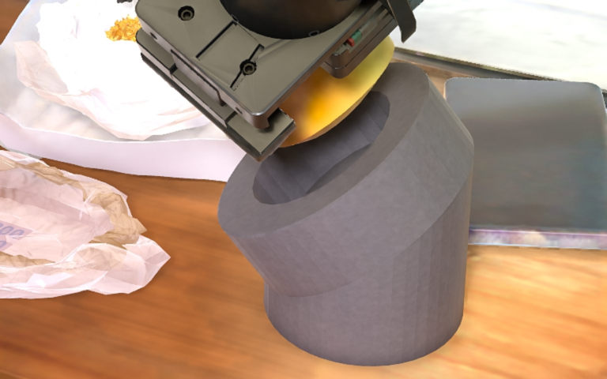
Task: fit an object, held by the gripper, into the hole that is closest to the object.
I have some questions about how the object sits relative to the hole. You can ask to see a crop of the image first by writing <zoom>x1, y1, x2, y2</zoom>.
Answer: <zoom>220, 10, 560, 350</zoom>
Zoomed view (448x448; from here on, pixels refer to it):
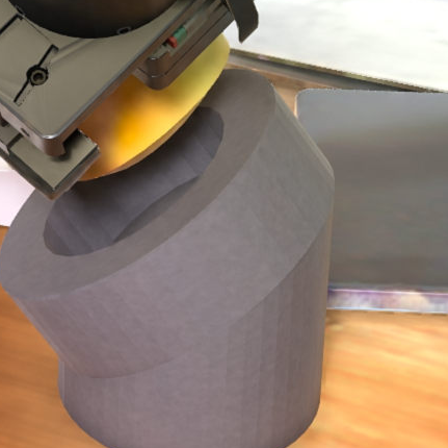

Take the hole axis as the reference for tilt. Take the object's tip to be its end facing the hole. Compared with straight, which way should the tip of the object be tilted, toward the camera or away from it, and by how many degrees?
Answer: Away from the camera, 4.8°

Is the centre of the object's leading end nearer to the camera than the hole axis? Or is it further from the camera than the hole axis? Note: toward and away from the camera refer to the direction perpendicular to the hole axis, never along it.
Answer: further

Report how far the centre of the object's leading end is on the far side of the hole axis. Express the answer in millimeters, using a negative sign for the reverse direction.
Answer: 1.7

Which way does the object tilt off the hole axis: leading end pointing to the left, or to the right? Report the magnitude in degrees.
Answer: 5.4 deg right

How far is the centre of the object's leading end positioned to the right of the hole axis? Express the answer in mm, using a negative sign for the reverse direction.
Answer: 17.2

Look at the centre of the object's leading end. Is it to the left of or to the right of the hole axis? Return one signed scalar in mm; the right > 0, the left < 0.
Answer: 17.2

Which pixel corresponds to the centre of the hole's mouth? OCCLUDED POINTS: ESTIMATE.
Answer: (132, 180)

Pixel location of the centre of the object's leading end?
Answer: (156, 118)

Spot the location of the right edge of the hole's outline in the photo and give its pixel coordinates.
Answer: (220, 112)

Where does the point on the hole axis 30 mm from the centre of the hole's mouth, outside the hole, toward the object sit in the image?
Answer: (76, 106)

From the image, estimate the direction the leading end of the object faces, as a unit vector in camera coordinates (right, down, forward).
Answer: [0.66, 0.68, 0.32]

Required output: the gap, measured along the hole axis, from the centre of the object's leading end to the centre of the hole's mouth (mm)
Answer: 10.5

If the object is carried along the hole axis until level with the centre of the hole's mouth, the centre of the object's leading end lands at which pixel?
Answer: (176, 143)

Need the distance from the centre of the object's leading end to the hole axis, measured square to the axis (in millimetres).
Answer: 17.3
